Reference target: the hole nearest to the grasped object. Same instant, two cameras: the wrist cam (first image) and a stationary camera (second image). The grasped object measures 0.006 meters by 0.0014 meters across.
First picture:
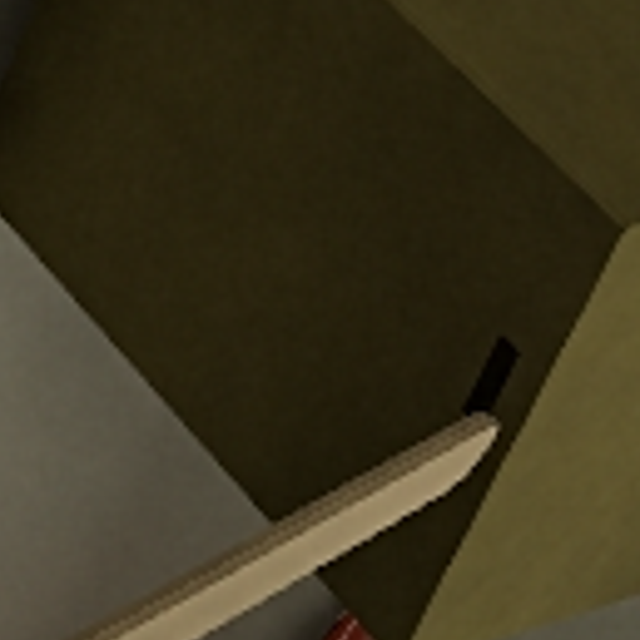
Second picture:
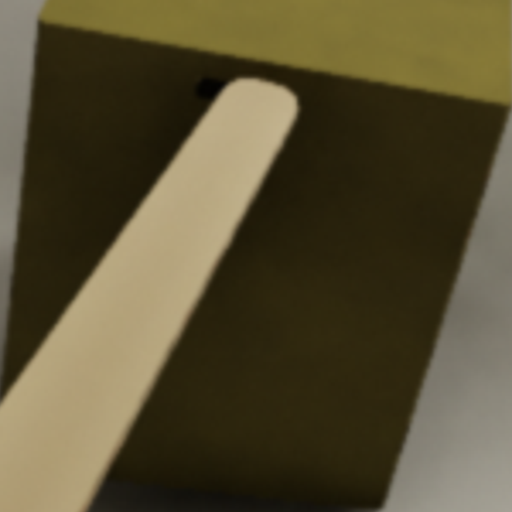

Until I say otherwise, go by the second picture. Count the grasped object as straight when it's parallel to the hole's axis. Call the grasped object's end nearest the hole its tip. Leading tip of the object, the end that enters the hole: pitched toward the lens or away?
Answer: Away

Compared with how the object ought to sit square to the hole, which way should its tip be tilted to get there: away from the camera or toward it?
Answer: Toward it

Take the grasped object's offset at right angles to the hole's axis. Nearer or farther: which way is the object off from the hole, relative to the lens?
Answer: Nearer

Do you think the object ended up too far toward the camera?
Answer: Yes

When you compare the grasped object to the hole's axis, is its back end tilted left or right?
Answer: Left

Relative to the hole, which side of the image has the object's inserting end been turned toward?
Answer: Right

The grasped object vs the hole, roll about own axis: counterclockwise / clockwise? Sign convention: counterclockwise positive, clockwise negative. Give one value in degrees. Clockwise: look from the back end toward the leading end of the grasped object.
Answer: -4
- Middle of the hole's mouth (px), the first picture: [490, 381]
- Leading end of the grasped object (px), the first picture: [479, 441]
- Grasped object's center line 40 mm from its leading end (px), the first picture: [174, 616]
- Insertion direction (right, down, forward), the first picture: [0.65, 0.01, 0.76]
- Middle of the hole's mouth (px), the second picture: [237, 93]
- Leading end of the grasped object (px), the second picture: [268, 90]
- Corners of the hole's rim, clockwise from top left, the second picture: [196, 76], [281, 91], [276, 110], [193, 96]
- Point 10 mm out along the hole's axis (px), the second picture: [215, 177]
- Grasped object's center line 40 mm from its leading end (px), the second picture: [90, 378]
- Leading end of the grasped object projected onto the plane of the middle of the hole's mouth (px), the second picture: [272, 73]
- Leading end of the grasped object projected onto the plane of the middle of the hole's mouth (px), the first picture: [501, 436]

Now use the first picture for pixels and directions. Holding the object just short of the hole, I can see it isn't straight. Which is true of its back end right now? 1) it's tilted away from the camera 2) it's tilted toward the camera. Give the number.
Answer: 2
